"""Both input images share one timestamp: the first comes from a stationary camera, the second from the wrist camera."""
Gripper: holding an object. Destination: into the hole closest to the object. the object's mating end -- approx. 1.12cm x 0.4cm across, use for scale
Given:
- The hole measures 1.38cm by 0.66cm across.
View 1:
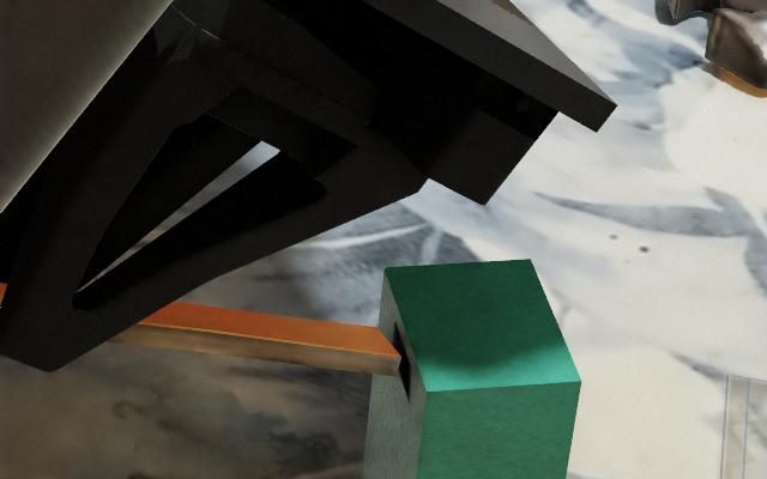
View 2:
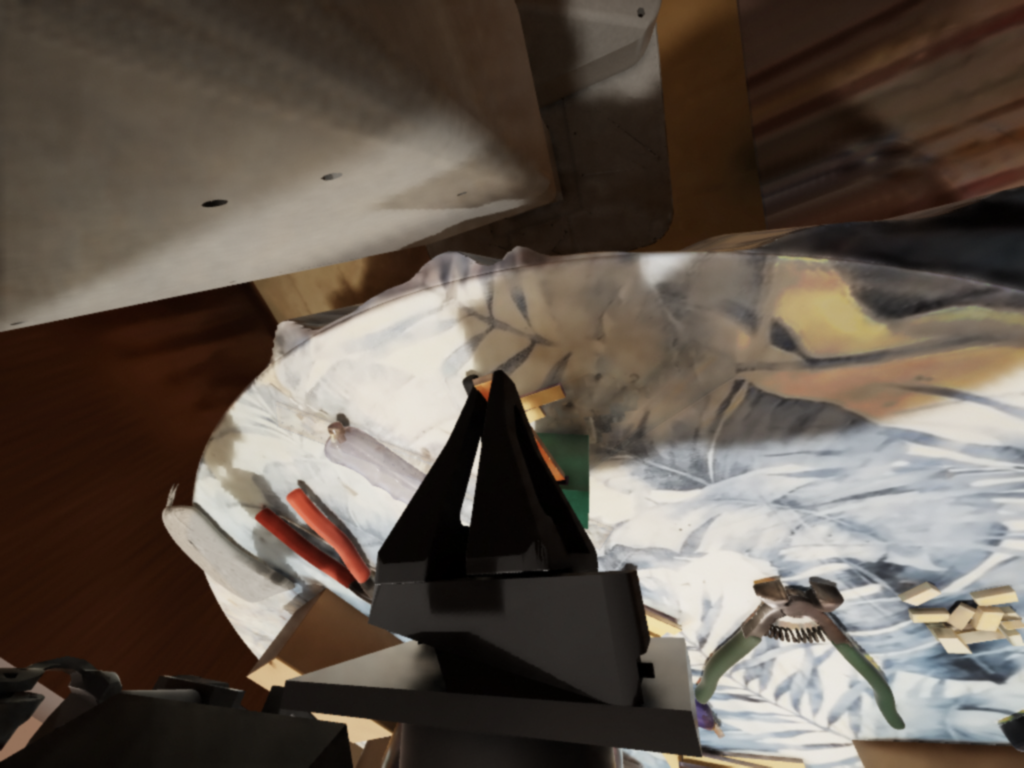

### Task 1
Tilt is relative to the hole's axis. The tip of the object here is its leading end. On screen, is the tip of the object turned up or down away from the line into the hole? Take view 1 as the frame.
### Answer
down
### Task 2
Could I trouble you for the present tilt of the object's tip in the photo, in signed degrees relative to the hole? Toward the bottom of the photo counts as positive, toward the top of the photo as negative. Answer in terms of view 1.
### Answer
+8°
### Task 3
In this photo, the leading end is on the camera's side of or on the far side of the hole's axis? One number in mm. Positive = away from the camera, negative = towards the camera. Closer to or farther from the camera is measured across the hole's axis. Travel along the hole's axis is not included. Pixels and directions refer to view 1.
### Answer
-0.4
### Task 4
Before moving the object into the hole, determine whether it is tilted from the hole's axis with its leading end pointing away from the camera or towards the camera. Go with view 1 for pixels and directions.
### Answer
Away
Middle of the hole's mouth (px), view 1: (402, 362)
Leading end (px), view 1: (386, 351)
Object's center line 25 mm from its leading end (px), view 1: (286, 339)
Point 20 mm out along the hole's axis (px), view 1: (302, 368)
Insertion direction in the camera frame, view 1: [0.97, -0.06, 0.22]
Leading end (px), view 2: (555, 478)
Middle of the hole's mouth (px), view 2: (554, 479)
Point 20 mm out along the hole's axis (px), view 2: (553, 452)
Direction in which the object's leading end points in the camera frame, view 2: [0.41, 0.61, 0.68]
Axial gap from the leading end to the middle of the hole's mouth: 3.1 mm
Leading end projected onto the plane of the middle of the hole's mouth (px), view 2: (556, 481)
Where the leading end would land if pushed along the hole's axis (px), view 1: (402, 350)
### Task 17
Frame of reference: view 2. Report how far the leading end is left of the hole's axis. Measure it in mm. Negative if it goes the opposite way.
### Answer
-1.0
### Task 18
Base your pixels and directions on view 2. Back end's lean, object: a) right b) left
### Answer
b
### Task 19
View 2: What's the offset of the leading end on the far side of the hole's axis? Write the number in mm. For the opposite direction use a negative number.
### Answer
-2.1
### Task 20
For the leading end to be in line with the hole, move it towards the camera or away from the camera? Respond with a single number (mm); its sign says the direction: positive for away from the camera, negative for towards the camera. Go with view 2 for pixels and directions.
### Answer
2.1
